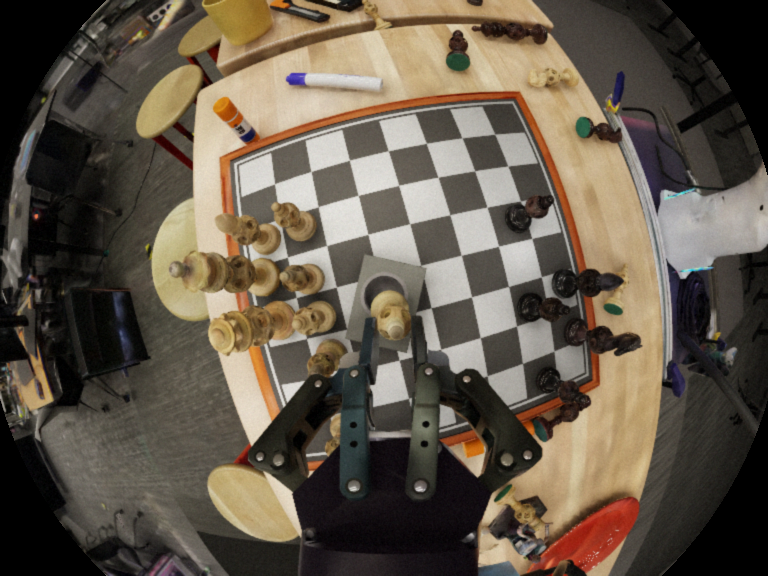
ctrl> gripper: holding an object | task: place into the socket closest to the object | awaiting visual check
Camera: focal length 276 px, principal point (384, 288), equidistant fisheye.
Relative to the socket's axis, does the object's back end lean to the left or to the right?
Right
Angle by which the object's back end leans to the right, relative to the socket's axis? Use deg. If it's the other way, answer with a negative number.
4
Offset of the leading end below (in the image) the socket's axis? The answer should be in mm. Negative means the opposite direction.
9.5
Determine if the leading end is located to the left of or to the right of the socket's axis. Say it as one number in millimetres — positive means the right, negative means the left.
4.0
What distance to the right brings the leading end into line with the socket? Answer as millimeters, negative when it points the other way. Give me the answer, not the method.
-4.0
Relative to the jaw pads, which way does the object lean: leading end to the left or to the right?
Left
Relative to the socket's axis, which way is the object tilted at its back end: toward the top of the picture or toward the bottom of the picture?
Down
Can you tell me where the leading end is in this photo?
(389, 309)
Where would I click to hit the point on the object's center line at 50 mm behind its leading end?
(395, 325)
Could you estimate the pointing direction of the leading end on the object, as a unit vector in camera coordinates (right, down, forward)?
[-0.05, -0.12, 0.99]
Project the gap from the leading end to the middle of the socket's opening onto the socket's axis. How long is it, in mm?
Unclear when looking along the axis: probably 0 to 14 mm. A side view would settle it.
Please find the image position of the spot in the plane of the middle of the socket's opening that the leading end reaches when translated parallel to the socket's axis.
(389, 308)
